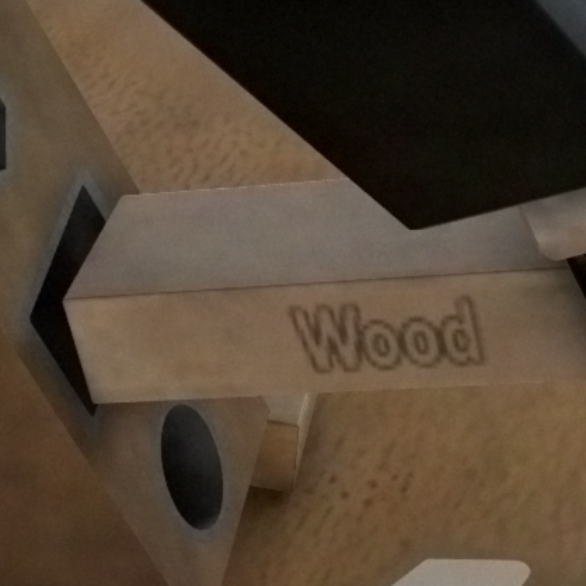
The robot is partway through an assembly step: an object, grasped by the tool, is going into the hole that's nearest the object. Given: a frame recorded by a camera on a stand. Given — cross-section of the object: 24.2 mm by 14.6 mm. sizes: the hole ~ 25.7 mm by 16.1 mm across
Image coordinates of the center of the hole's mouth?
[87, 299]

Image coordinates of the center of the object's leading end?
[106, 297]

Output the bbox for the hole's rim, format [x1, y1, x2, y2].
[28, 183, 141, 419]

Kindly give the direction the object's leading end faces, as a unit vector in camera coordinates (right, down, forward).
[-0.94, 0.07, 0.33]

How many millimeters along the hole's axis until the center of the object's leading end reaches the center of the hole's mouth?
2.7 mm

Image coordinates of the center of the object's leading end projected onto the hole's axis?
[107, 294]

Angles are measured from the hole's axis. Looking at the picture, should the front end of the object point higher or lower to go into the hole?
lower

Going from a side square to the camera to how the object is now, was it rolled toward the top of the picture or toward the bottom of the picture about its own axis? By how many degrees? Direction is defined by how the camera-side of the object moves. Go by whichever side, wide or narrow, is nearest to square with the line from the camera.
down, 31°

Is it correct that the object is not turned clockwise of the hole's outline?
No

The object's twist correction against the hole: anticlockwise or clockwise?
The twist correction is anticlockwise.

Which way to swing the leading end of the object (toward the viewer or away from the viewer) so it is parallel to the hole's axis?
away
